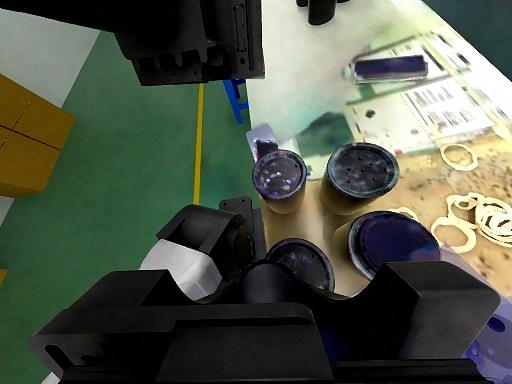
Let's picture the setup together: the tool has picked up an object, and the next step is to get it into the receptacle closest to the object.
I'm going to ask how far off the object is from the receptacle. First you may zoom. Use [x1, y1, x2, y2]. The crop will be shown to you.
[170, 184, 370, 384]
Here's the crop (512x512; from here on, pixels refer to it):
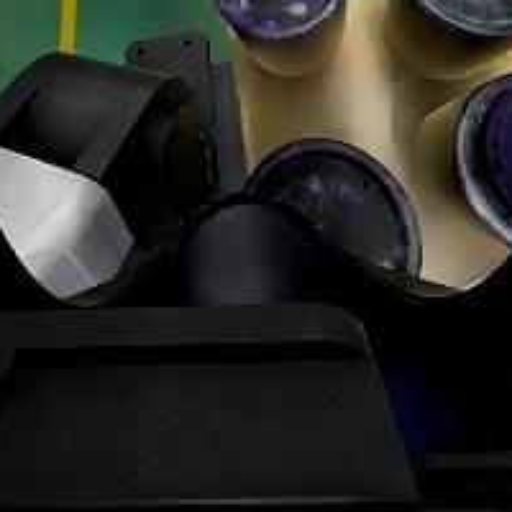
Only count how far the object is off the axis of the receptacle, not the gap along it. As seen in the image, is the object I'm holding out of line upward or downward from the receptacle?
downward
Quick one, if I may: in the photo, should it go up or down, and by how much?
Up, 14.2 mm
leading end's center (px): (250,275)
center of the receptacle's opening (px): (323,232)
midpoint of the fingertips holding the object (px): (246,258)
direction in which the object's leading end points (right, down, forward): [0.04, 0.37, 0.93]
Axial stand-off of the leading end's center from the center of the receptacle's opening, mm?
Can't tell exactly from nearly end-on: roughly 1 to 20 mm. A side view would settle it.
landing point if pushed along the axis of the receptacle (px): (255,268)
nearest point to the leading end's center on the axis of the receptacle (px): (322,236)
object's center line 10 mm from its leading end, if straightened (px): (245,282)
